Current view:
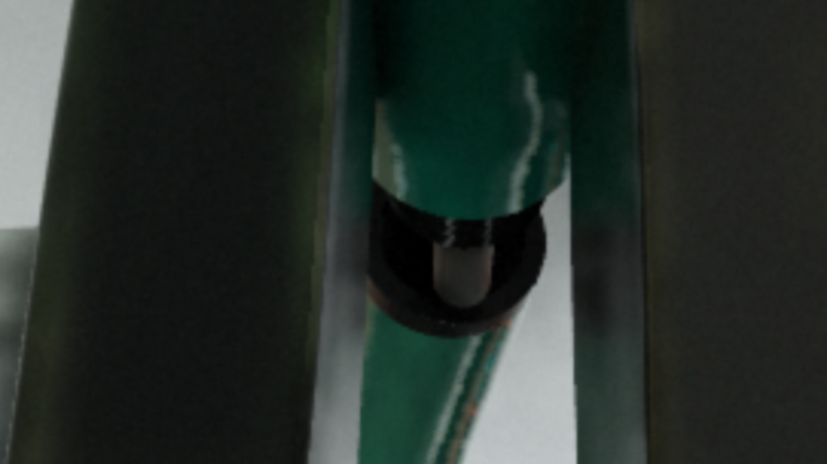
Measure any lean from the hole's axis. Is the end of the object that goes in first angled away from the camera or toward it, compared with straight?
away
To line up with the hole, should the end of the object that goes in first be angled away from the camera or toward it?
toward
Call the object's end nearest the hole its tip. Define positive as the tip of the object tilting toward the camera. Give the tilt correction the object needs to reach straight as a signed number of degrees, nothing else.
7
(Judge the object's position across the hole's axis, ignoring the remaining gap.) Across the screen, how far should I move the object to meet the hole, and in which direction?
1.4 mm to the left
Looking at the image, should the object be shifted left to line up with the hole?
Yes
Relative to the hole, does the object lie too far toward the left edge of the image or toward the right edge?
It lies too far toward the right edge.
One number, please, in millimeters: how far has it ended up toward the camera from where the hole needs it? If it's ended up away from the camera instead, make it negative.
+3.1 mm
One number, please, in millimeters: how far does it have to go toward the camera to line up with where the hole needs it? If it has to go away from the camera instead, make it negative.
-3.1 mm
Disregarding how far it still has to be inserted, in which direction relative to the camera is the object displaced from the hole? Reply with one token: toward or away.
toward
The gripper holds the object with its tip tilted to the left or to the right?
The tip is tilted to the right.
